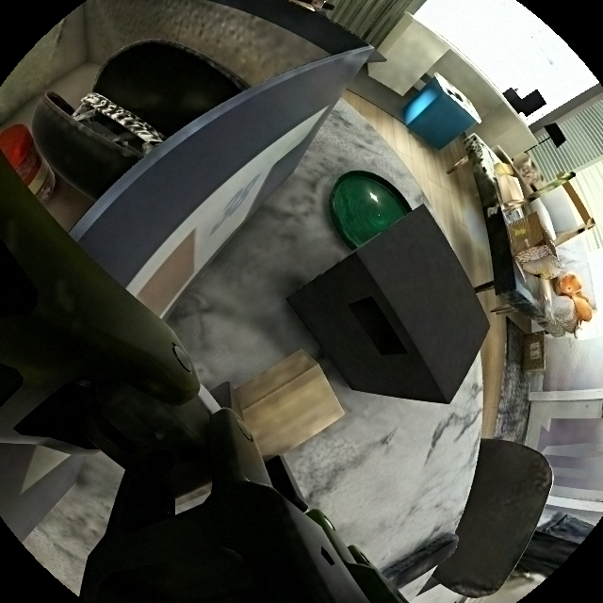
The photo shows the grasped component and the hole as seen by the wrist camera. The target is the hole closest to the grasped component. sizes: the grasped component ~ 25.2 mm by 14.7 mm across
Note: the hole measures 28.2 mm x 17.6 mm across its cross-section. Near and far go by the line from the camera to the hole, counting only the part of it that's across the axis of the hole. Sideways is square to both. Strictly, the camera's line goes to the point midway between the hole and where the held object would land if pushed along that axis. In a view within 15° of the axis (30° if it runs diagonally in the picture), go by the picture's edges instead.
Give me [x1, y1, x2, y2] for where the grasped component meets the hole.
[200, 230, 440, 470]
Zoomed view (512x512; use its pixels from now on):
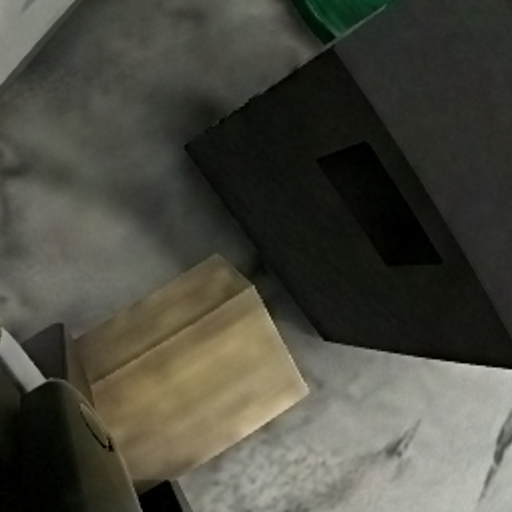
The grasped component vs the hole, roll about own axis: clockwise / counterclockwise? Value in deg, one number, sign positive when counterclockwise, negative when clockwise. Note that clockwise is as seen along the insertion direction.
-17.6
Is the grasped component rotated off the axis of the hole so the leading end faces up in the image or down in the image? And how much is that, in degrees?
8.9° down
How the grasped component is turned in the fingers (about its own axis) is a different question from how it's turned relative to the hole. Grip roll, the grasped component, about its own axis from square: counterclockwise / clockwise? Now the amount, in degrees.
11.4° clockwise
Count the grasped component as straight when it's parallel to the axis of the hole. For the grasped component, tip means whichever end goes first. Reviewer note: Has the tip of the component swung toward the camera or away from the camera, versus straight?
The tip has swung 7.8° toward the camera.
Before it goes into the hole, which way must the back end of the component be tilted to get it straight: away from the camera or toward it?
The back end must be tilted 7.8° toward the camera.
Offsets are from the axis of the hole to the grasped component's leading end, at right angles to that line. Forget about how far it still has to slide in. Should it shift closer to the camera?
No
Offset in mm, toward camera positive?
1.7 mm
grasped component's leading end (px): [264, 324]
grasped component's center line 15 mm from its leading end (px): [188, 373]
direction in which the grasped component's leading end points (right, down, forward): [0.84, -0.49, 0.24]
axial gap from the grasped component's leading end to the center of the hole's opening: 32.6 mm
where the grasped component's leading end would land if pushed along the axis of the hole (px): [382, 207]
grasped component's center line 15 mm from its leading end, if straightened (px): [197, 384]
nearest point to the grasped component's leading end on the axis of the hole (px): [261, 324]
